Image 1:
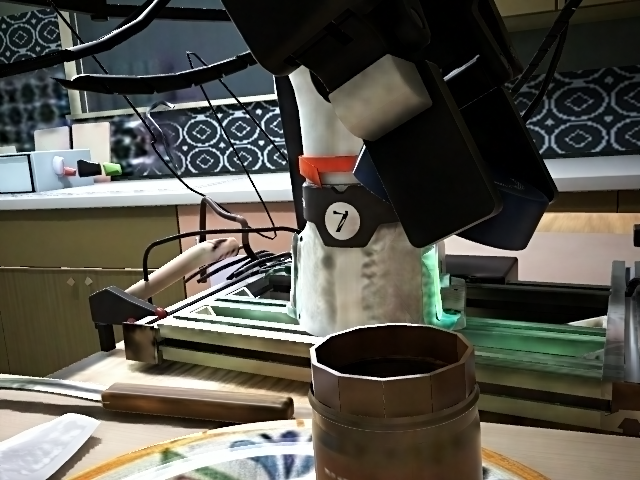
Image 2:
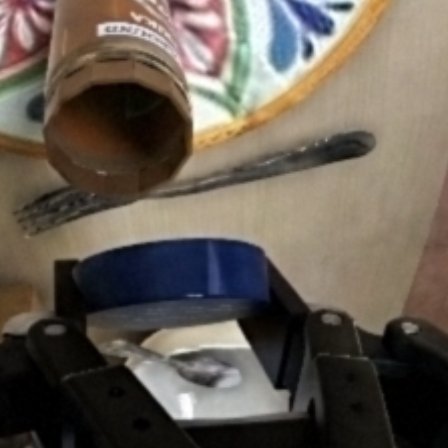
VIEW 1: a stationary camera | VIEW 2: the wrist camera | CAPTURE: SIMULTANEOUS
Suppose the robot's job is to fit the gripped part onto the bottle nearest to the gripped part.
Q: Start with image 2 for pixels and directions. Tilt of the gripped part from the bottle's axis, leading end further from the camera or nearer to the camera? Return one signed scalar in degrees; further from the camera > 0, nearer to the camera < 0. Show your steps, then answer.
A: If it were straight, the gripped part would be seen about 50° from end-on
It's seen about 77° from end-on
Its back end leans 77 - 50 = 27° further from the camera, so its leading end points nearer to the camera
Answer: -27
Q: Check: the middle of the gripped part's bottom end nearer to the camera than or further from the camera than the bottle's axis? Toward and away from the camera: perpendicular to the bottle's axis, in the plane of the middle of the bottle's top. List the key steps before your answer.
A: Image 2: leading end at x=169, y=265, bottle at x=118, y=143
Image 1: leading end at x=438, y=205, bottle at x=389, y=346
Let g be the gap along the axis, d the offset away from image 2's camera, and s the offset to the right in image 2
s ≈ 11.6 mm
In image 2 it looks 31.9 mm out along the axis: 0.62 g + 0.79 d - 0.04 s = 31.9
In image 1 it looks 37.5 mm out along the axis: 0.94 g - 0.11 d + 0.32 s = 37.5
Solving: g = 37.3 mm, d = 11.7 mm
Answer: further
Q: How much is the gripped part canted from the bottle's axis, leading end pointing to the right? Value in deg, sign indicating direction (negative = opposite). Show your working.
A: Leading end at x=169, y=265
10 mm back along its center line: x=172, y=303
If it were straight, that would be at x=171, y=295
The difference has a component of 0.7 px to the right
At about 3.9 px/mm, that's 0.7 / 3.9 = 0.2 mm
Its back end leans asin(0.2 / 10) = 1° that way, so its leading end points to the left
Answer: -1
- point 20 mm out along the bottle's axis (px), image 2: x=120, y=189
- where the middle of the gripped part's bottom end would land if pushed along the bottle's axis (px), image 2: x=159, y=171
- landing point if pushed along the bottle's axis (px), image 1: x=442, y=336
